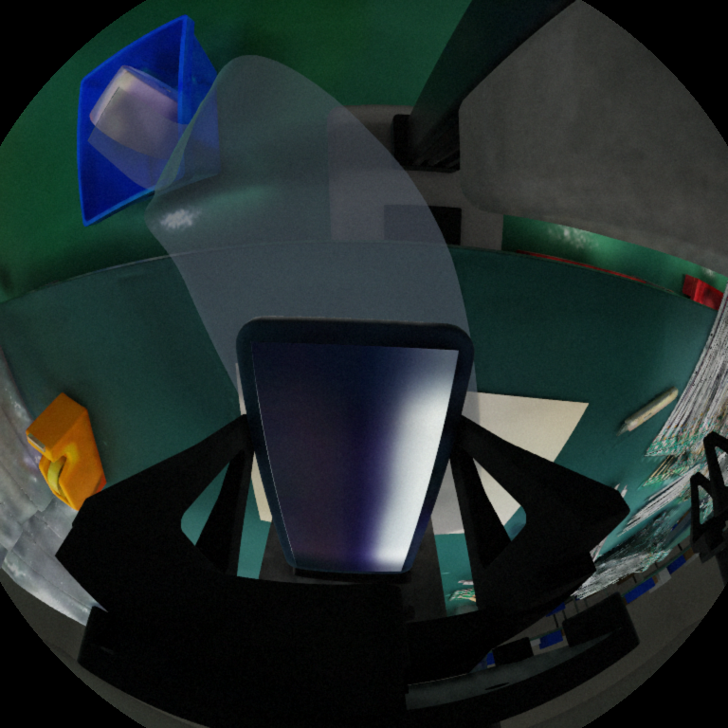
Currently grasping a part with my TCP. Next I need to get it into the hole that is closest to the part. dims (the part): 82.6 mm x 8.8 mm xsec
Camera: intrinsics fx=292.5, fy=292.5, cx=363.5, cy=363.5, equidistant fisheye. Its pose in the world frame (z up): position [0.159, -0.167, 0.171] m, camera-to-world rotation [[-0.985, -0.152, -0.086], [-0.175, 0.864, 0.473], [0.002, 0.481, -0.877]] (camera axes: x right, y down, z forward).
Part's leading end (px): (348, 569)
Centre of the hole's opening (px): (353, 575)
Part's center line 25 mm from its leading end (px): (349, 553)
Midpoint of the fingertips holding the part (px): (351, 427)
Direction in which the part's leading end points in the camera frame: [-0.04, 0.91, 0.42]
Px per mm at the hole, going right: 1.4
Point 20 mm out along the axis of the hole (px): (358, 565)
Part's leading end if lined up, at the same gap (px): (356, 569)
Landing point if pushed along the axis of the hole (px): (346, 574)

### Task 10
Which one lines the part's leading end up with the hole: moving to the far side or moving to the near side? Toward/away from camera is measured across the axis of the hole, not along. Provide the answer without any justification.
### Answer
Far side

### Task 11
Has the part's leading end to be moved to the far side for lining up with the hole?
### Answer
Yes

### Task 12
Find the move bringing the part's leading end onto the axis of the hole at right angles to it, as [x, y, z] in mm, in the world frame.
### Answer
[-5.1, 0.0, 0.0]

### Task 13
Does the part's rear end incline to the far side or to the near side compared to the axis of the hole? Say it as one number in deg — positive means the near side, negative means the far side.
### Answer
-1

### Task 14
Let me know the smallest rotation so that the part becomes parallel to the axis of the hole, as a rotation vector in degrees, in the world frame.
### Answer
[-4, 0, -8]

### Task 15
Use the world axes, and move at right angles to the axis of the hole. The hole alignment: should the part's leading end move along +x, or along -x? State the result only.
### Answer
-x

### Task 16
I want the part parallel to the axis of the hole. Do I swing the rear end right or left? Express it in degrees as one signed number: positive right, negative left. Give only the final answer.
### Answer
8

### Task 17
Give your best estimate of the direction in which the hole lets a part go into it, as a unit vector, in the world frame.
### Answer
[0.00, 1.00, 0.00]
